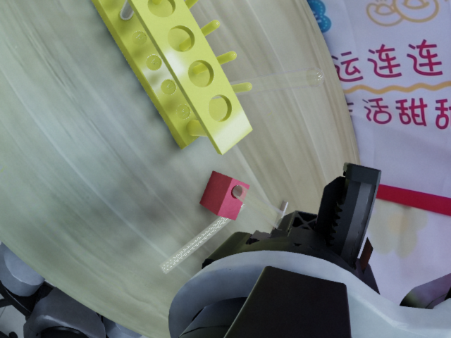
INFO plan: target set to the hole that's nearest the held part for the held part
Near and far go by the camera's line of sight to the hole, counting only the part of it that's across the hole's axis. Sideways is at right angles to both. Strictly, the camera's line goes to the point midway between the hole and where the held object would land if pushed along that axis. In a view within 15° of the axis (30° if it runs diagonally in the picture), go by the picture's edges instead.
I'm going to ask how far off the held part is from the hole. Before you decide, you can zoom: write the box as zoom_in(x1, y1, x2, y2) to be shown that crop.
zoom_in(200, 140, 300, 240)
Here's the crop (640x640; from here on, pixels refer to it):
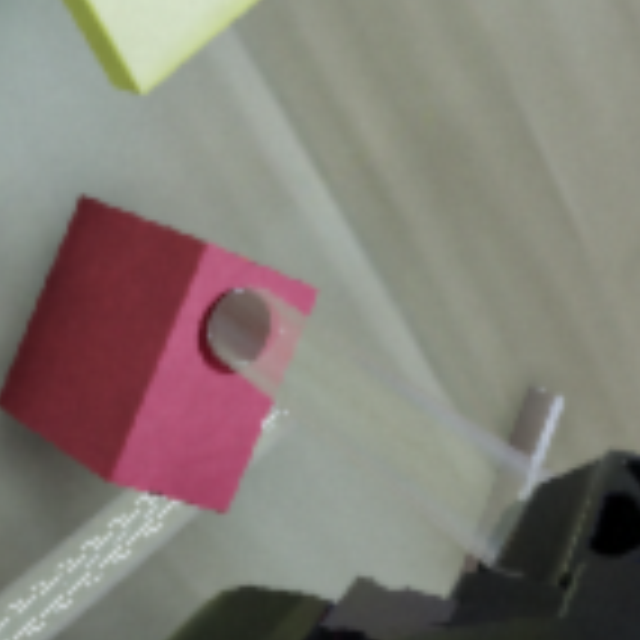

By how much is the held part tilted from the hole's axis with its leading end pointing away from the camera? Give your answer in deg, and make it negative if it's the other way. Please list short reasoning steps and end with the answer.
If it were straight, the held part would be seen about 40° from end-on
It's seen about 26° from end-on
Its tail end leans 40 - 26 = 14° toward the camera, so its leading end points away from the camera
Final answer: 14

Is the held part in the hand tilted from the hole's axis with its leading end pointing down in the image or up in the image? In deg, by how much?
up, 5°

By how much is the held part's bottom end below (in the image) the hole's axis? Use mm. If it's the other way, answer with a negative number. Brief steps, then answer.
Leading end at (246, 326), hole at (234, 331)
Gap along the axis ≈ 3.1 mm
Pushed straight in, it lands at (236, 322)
Its miss has a component of 9.0 px up in the image
Scale that way ≈ 5.52 px/mm
Offset = 9.0 / 5.52 = 1.6 mm
Final answer: -1.6

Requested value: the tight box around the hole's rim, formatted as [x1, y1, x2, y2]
[197, 287, 270, 373]

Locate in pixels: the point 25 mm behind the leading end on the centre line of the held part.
(302, 365)

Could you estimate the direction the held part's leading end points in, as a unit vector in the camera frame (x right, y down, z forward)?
[-0.31, -0.17, 0.94]

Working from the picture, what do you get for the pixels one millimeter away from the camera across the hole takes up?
4.3

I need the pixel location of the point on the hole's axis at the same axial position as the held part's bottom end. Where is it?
(244, 335)

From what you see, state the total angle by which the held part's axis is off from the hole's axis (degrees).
15°
